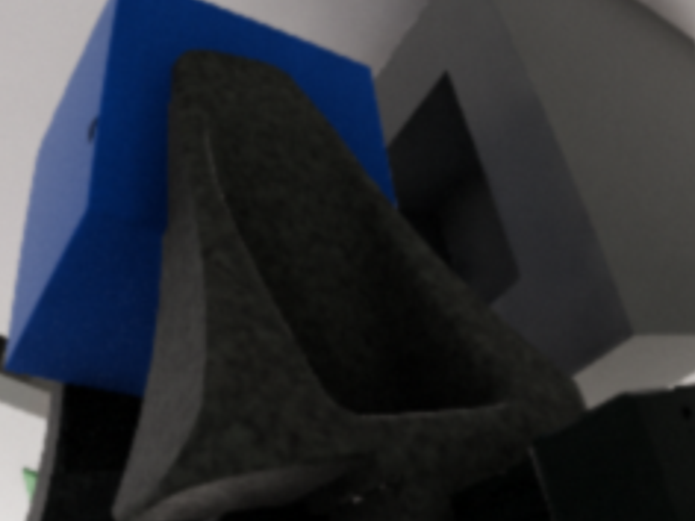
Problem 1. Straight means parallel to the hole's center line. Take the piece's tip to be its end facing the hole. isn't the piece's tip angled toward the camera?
no
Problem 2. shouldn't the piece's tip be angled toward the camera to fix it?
yes
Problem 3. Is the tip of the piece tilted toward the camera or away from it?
away
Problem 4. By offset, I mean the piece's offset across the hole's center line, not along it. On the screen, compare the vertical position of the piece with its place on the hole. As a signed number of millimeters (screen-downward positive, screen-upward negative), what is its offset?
+4.2 mm
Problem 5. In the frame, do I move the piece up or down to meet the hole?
up
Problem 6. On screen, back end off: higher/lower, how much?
Higher, 10°
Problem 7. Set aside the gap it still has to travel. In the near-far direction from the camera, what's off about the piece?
It's too near the camera.
